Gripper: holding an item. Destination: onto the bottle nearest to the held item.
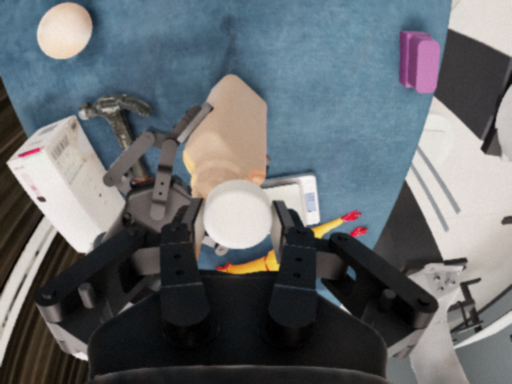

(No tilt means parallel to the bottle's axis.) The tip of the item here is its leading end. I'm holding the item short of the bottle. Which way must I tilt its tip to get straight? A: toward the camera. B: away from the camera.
A
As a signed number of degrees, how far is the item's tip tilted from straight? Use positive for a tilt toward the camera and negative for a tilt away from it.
-16°
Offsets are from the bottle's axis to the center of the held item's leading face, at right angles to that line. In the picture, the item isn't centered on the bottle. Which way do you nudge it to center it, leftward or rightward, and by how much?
Leftward, 13 mm
